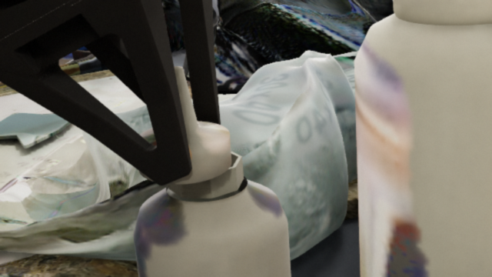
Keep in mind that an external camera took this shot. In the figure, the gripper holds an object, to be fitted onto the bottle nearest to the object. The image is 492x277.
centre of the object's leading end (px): (185, 166)
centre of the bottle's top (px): (204, 161)
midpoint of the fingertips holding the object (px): (192, 158)
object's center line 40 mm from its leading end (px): (176, 70)
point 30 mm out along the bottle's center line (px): (197, 91)
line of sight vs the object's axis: 67°
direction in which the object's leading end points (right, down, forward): [0.05, 0.93, 0.35]
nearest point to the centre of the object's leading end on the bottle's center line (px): (203, 154)
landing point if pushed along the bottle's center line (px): (186, 173)
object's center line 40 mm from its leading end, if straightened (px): (174, 69)

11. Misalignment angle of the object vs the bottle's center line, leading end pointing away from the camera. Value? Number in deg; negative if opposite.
1

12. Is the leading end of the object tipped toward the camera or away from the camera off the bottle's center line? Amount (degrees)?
away, 1°

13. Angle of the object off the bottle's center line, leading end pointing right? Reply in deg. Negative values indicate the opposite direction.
-1

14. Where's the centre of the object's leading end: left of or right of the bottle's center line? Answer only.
left

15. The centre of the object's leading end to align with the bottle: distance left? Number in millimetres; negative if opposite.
-7.8

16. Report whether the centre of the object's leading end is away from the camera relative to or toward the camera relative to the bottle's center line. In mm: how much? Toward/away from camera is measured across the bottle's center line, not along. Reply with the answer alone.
toward, 11.4 mm

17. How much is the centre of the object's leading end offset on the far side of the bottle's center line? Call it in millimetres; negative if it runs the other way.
-11.4
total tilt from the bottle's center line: 2°
